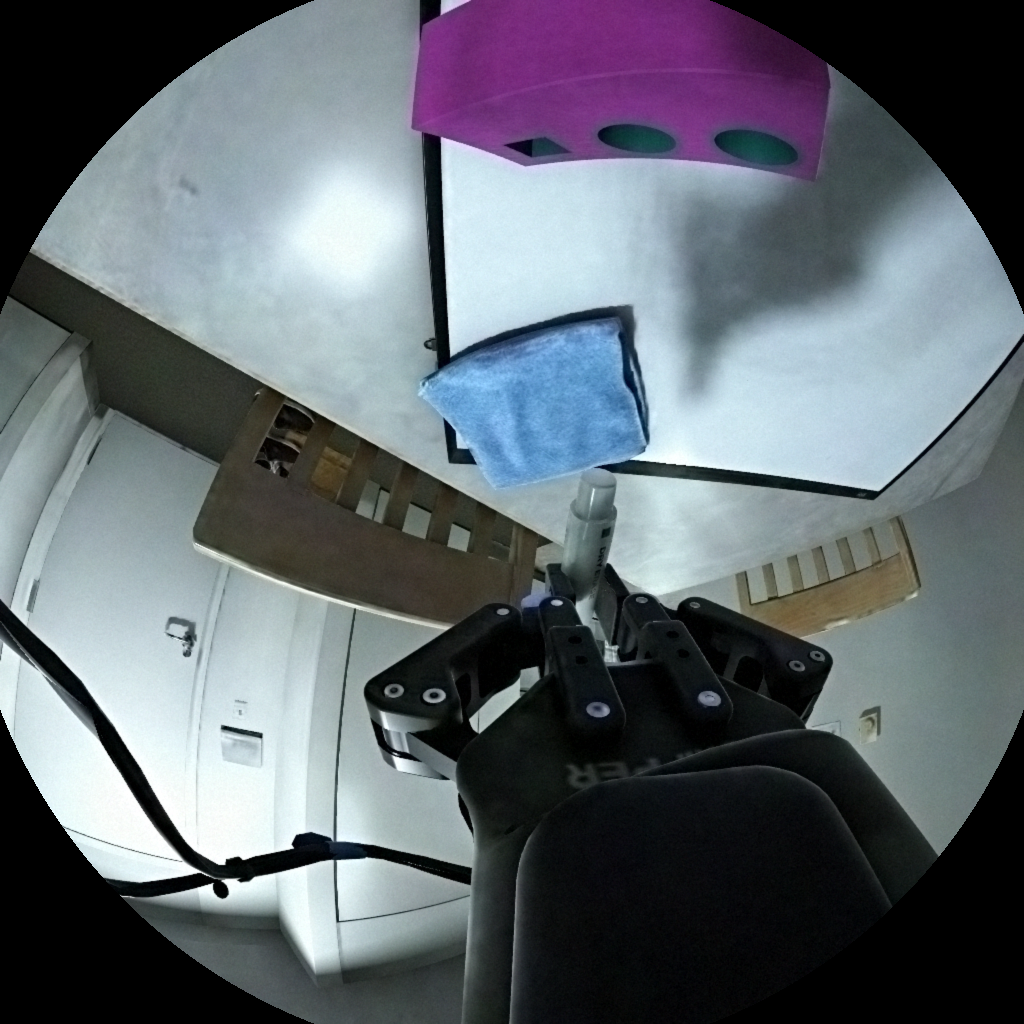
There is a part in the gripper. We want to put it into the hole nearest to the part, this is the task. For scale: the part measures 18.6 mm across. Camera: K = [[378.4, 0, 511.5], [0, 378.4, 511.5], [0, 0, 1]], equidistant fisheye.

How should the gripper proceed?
Tilt the part's rear end 3° towards the camera, pivoting on its leading end. Then guide it straight in.

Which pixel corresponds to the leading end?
[599, 476]

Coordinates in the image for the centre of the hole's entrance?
[636, 139]

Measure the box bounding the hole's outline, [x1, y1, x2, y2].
[597, 124, 676, 152]

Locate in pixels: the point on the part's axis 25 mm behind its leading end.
[589, 531]

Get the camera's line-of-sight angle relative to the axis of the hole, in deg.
66

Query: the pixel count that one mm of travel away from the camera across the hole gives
1.2

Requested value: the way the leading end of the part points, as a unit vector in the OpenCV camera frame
[0.01, -0.80, -0.60]

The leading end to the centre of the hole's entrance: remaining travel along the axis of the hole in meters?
0.1130 m

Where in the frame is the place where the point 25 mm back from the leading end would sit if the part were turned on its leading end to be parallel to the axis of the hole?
[588, 533]

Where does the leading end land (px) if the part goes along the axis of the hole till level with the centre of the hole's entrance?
[636, 139]
